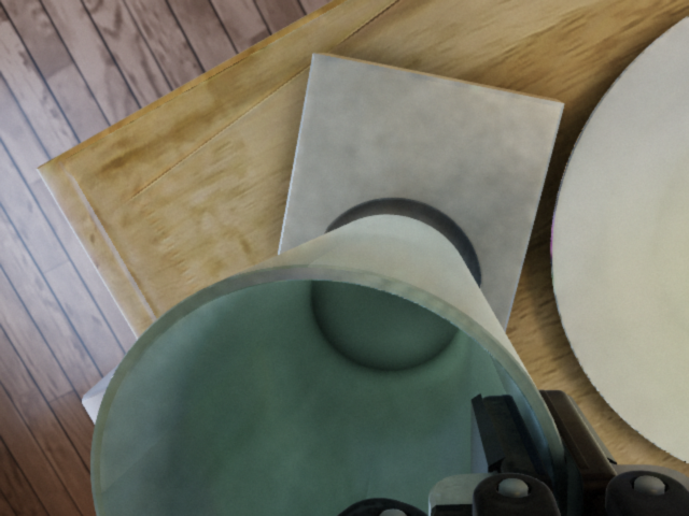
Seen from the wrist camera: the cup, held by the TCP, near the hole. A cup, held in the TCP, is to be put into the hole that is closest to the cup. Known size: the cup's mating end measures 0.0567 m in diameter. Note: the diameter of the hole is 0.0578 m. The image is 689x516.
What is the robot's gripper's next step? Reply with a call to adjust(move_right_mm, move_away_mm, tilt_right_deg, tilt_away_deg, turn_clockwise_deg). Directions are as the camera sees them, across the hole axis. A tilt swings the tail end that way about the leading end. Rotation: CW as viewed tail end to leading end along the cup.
adjust(0.4, -2.7, 0, 0, 0)
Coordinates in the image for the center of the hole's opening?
[393, 282]
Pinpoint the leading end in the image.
[388, 295]
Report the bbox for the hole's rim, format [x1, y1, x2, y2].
[308, 197, 481, 364]
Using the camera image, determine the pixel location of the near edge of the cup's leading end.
[414, 218]
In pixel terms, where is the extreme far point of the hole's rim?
[367, 359]
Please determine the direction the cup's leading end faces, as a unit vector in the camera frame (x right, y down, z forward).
[0.15, -0.25, 0.96]
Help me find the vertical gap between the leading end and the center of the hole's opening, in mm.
6.6 mm
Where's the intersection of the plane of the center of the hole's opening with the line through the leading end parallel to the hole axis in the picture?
[390, 289]
